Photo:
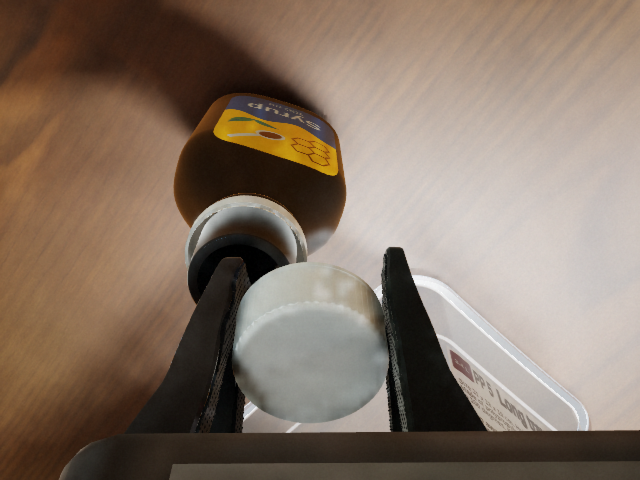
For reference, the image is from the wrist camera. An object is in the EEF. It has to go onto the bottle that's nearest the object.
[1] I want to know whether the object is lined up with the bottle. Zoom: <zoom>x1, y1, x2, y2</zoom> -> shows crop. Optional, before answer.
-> <zoom>210, 110, 580, 480</zoom>
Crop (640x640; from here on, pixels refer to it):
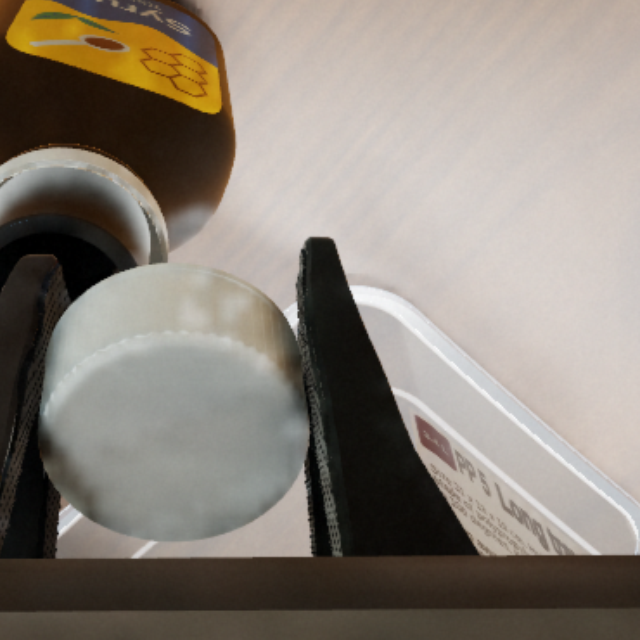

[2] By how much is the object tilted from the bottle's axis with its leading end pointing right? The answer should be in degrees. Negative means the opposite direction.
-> -1

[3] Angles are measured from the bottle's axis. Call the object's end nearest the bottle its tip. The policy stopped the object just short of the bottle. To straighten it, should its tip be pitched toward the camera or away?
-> Its tip should be pitched away from the camera.

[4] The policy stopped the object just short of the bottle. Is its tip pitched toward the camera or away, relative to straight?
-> Its tip is pitched toward the camera.

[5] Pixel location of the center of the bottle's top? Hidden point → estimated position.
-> (52, 299)

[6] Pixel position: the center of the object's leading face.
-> (173, 371)

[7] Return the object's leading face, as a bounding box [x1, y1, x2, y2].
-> [46, 262, 300, 469]

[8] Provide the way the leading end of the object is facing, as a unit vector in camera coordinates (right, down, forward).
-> [-0.02, -0.49, 0.87]

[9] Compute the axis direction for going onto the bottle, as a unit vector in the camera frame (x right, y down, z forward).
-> [0.00, -0.42, 0.91]

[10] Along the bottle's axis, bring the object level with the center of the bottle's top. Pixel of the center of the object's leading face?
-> (174, 303)

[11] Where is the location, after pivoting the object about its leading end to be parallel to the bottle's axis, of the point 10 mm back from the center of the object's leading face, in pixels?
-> (172, 419)
